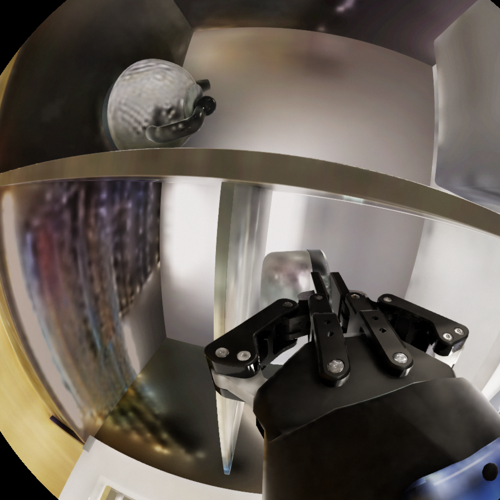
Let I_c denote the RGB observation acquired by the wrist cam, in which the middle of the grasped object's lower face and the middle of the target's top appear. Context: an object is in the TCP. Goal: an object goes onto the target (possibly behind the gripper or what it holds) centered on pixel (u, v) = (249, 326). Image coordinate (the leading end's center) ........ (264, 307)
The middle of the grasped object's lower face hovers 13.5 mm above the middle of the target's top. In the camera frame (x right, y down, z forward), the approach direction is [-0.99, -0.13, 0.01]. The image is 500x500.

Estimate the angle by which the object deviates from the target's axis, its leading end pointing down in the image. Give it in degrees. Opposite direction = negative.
8
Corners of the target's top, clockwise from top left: (234, 180), (272, 190), (254, 356), (229, 475)
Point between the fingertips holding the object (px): (323, 284)
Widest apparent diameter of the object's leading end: 101 px
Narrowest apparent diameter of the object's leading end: 8 px
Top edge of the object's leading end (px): (264, 259)
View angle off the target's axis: 85°
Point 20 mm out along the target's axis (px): (267, 329)
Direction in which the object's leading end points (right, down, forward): [-1.00, 0.00, 0.01]
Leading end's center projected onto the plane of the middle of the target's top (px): (251, 306)
